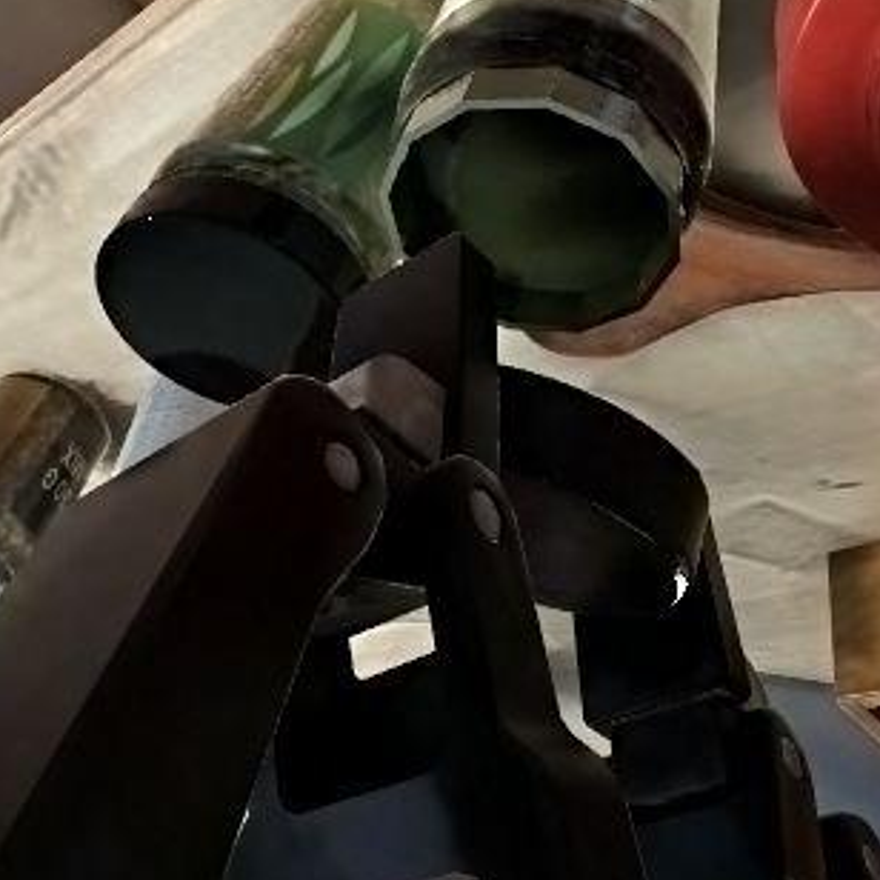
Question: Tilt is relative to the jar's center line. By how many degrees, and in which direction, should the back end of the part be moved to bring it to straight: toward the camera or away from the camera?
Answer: 12°, toward the camera
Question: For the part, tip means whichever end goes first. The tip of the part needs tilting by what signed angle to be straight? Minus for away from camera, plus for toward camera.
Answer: -12°
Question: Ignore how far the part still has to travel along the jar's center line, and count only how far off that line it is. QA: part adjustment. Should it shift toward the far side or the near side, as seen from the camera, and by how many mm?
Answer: Near side, 22.2 mm
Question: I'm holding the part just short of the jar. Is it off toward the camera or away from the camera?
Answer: It's off away from the camera.
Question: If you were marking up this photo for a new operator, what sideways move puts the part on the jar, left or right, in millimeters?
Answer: Left, 7.9 mm
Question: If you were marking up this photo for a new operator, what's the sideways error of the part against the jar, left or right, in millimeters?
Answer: Right, 7.9 mm
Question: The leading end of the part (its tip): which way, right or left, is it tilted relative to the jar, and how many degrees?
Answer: Right, 5°
